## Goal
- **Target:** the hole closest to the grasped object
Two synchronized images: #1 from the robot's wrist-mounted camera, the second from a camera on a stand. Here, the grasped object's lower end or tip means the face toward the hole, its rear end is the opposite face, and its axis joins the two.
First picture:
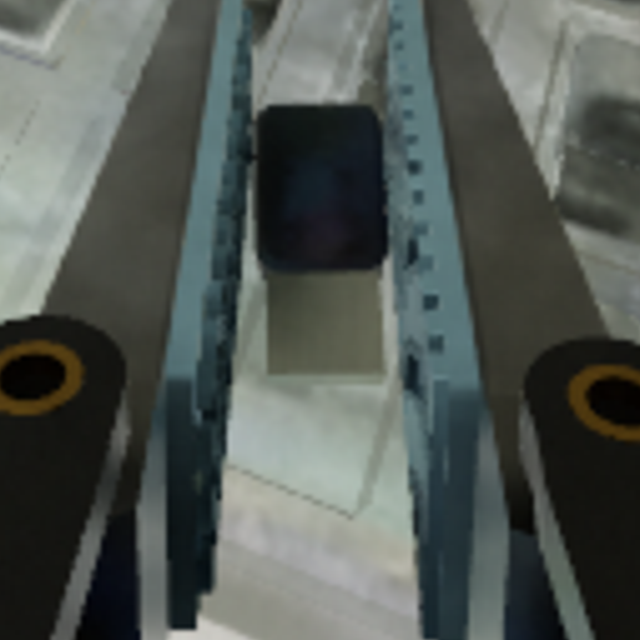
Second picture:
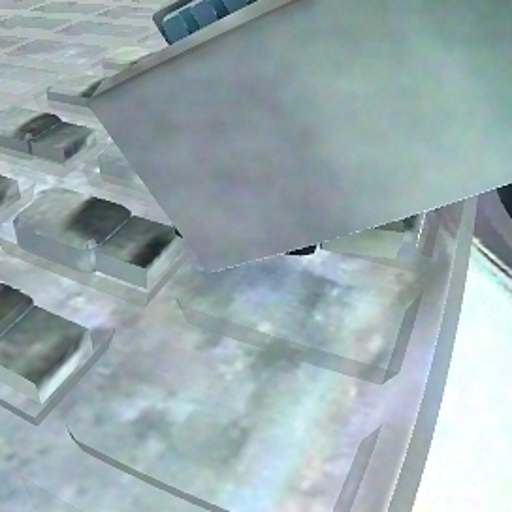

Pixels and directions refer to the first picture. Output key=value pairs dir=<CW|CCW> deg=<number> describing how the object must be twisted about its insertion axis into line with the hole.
dir=CW deg=20.4

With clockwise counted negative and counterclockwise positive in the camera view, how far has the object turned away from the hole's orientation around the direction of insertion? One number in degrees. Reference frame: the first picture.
+20.4°

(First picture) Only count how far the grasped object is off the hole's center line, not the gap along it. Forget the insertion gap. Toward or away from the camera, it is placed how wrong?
Too far away from the camera

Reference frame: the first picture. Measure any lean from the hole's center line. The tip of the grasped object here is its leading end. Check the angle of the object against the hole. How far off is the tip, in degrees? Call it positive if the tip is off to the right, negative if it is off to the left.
+3.1°

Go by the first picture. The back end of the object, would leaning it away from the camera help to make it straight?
Yes

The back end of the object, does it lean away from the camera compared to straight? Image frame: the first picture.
No
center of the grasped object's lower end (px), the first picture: (320, 248)
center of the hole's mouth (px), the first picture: (326, 336)
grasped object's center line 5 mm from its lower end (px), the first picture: (320, 233)
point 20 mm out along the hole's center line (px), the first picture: (342, 259)
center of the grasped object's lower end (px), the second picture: (283, 223)
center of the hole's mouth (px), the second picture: (303, 295)
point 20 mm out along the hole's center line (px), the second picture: (315, 180)
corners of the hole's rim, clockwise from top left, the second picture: (227, 233), (424, 284), (398, 372), (171, 301)
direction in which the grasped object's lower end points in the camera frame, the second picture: [-0.05, 0.83, 0.56]
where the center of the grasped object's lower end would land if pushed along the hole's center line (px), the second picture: (277, 301)
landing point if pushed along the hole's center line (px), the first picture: (311, 302)
